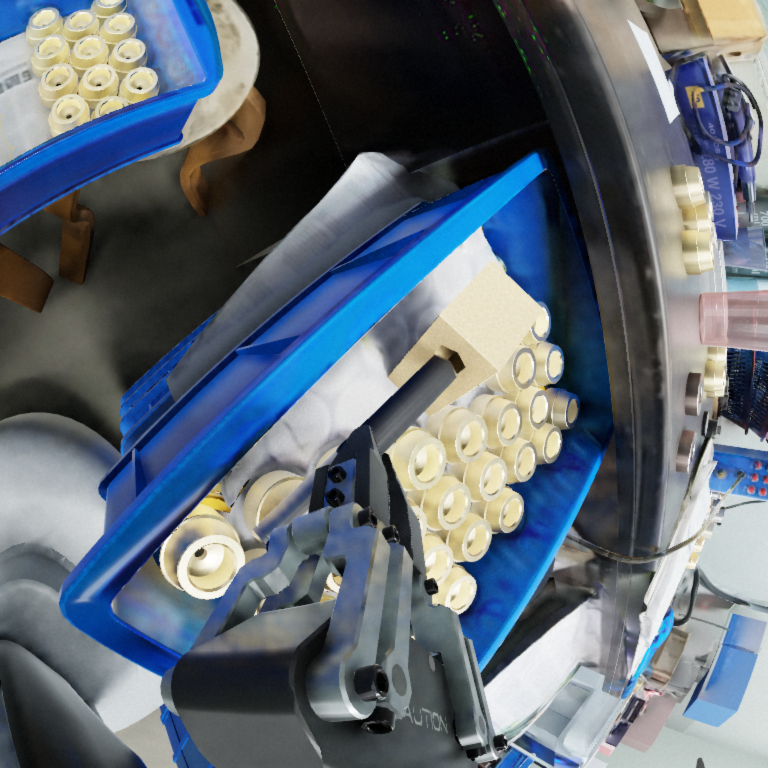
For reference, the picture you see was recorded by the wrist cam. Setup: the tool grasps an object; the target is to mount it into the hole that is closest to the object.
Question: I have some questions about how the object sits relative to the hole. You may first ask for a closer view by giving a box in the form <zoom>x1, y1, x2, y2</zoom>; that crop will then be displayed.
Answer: <zoom>330, 310, 480, 460</zoom>
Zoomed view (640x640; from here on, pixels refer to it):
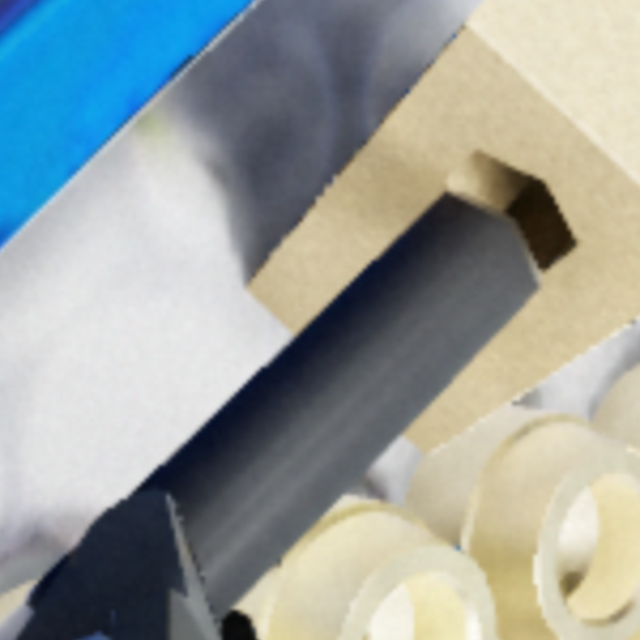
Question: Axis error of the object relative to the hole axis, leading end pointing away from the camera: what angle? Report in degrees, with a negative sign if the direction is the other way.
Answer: 0.9
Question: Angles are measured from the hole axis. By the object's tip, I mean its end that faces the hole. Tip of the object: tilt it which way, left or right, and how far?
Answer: 3.6° to the left
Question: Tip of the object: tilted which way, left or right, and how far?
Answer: 3.6° to the right
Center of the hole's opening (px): (511, 212)
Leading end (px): (488, 242)
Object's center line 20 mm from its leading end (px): (375, 356)
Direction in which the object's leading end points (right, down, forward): [0.66, -0.62, 0.42]
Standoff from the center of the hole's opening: 4.0 mm
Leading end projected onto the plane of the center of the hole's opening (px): (507, 219)
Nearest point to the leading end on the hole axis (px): (491, 234)
